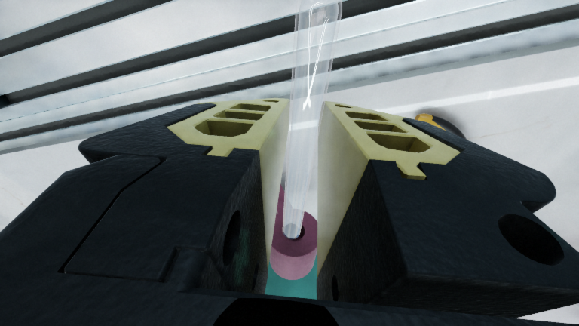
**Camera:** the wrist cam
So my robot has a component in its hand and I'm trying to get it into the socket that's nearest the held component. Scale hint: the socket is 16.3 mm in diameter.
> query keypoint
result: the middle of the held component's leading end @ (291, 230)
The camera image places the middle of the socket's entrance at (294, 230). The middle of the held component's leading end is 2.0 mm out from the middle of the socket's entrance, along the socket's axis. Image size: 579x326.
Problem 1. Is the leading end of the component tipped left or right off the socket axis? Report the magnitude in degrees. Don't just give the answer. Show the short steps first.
Leading end at (291, 230)
50 mm back along its center line: (296, 193)
If it were straight, that would be at (294, 187)
The difference has a component of 1.9 px right
At about 1.67 px/mm, that's 1.9 / 1.67 = 1.1 mm
Its tail end leans asin(1.1 / 50) = 1° that way, so its leading end points left
=> left, 1°
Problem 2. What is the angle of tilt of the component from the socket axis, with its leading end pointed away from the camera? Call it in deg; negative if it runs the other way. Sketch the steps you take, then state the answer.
Leading end at (291, 230)
50 mm back along its center line: (296, 193)
If it were straight, that would be at (294, 187)
The difference has a component of 5.5 px towards the camera
At about 1.29 px/mm, that's 5.5 / 1.29 = 4.3 mm
Its tail end leans asin(4.3 / 50) = 5° that way, so its leading end points away from the camera
=> 5
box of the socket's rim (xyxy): [283, 221, 304, 240]
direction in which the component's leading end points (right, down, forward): [-0.05, 0.67, 0.74]
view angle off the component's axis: 25°
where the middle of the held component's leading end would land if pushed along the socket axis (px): (291, 232)
